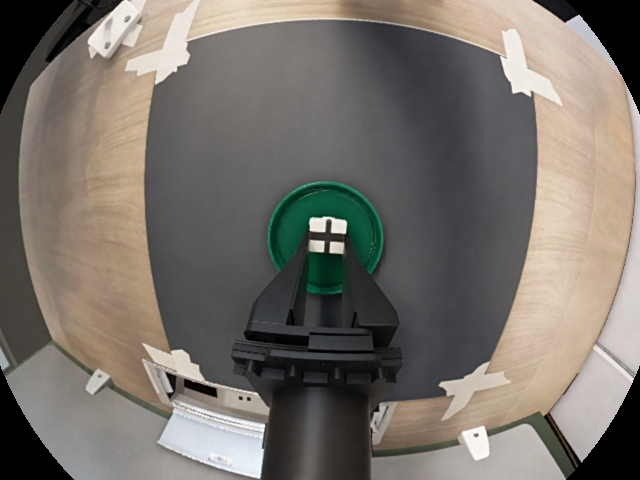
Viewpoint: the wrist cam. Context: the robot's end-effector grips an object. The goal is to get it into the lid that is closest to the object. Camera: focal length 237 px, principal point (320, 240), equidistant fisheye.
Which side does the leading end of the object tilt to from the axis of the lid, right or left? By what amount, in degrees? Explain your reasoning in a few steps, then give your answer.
Leading end at (325, 233)
10 mm back along its center line: (325, 236)
If it were straight, that would be at (325, 236)
The difference has a component of 0.4 px right
At about 1.43 px/mm, that's 0.4 / 1.43 = 0.3 mm
Its tail end leans asin(0.3 / 10) = 2° that way, so its leading end points left
So: left, 2 degrees
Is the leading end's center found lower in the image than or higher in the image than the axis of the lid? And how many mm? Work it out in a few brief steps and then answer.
Leading end at (325, 233), lid at (324, 241)
Gap along the axis ≈ 7.5 mm
Pushed straight in, it lands at (326, 231)
Its miss has a component of 10.0 px toward the top of the picture
Scale that way ≈ 1.27 px/mm
Offset = 10.0 / 1.27 = 7.9 mm
So: higher, 7.9 mm
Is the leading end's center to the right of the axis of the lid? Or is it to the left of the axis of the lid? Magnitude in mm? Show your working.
Leading end at (325, 233), lid at (324, 241)
Gap along the axis ≈ 7.5 mm
Pushed straight in, it lands at (326, 231)
Its miss has a component of 1.3 px right
Scale that way ≈ 1.29 px/mm
Offset = 1.3 / 1.29 = 1.0 mm
So: right, 1.0 mm
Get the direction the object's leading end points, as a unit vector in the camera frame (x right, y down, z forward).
[0.04, -0.22, 0.97]
